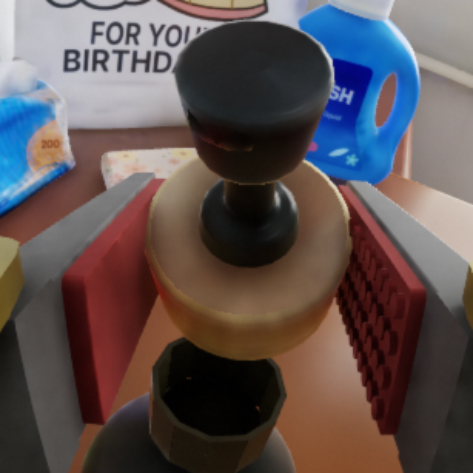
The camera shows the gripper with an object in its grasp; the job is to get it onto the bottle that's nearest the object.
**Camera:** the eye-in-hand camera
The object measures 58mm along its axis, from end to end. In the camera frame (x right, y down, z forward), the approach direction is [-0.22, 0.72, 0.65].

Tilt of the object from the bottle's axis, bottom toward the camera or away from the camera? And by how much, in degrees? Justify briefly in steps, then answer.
If it were straight, the object would be seen about 48° from end-on
It's seen about 26° from end-on
Its back end leans 48 - 26 = 22° toward the camera, so its bottom points away from the camera
=> 22° away
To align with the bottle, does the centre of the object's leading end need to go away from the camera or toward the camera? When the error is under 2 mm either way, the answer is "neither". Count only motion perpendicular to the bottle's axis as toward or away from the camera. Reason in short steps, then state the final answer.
Bottom at (247, 277), bottle at (219, 382)
Gap along the axis ≈ 23.4 mm
Pushed straight on, it lands at (228, 346)
Its miss has a component of 37.2 px away from the camera
Scale that way ≈ 3.3 px/mm
Offset = 37.2 / 3.3 = 11.3 mm
=> Toward
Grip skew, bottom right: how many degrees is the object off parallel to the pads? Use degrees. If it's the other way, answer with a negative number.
0
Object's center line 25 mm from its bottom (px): (249, 213)
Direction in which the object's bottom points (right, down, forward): [-0.05, 0.44, 0.90]
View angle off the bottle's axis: 36°
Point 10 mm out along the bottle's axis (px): (226, 356)
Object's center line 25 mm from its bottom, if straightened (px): (274, 179)
